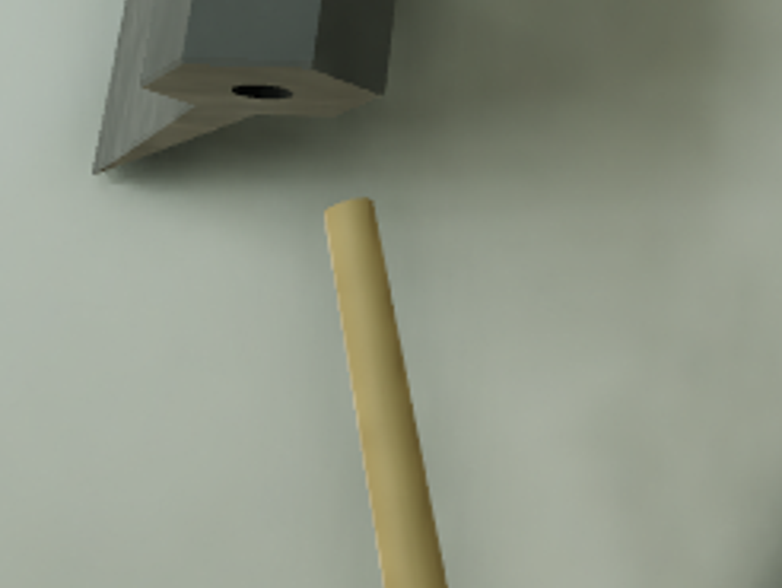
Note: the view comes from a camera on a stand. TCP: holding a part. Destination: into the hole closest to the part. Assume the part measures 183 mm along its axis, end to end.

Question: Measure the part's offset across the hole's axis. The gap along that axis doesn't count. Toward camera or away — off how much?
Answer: 2 mm away from the camera.
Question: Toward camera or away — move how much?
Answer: 2 mm toward the camera.
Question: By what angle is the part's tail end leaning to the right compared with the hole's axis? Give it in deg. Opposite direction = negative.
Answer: 16
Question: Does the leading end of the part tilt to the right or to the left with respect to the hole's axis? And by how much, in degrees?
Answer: 16° left
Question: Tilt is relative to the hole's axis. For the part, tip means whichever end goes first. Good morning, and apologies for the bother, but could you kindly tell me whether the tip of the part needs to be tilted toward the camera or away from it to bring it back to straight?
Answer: Toward
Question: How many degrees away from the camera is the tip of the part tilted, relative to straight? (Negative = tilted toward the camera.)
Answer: 11°
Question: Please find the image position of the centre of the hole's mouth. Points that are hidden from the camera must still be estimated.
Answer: [262, 92]
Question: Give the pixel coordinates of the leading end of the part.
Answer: [348, 208]
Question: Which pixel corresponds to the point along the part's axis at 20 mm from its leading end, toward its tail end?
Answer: [390, 442]
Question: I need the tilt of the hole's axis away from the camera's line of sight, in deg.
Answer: 77
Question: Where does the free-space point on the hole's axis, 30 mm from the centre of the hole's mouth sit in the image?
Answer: [206, 467]
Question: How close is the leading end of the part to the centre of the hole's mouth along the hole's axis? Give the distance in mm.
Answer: 9 mm
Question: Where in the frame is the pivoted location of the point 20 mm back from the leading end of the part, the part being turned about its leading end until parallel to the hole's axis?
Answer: [319, 457]
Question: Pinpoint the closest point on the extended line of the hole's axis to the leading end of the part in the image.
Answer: [247, 198]
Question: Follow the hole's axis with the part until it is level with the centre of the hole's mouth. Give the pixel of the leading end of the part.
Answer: [361, 104]
